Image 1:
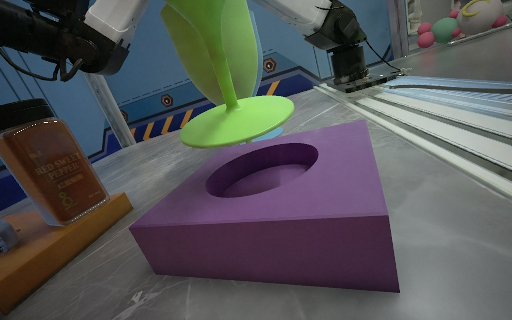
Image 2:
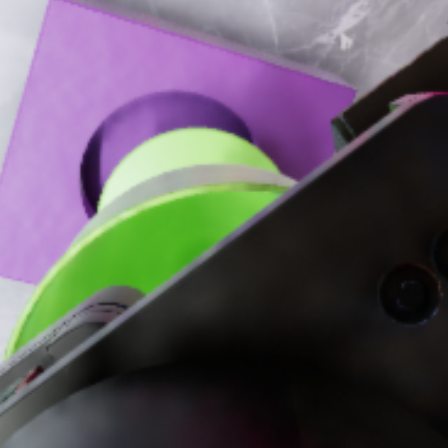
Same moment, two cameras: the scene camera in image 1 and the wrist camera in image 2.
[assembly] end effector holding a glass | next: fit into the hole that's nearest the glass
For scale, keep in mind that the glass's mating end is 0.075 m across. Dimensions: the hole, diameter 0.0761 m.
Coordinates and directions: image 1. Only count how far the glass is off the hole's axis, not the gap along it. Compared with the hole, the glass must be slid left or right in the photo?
Right

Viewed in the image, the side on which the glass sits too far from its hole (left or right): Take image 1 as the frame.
Left

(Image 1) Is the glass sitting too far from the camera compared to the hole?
Yes

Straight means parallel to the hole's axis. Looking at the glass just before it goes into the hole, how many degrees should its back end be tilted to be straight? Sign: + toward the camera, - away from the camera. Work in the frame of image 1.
-11.0°

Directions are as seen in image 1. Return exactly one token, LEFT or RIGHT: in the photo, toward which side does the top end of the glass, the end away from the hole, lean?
RIGHT
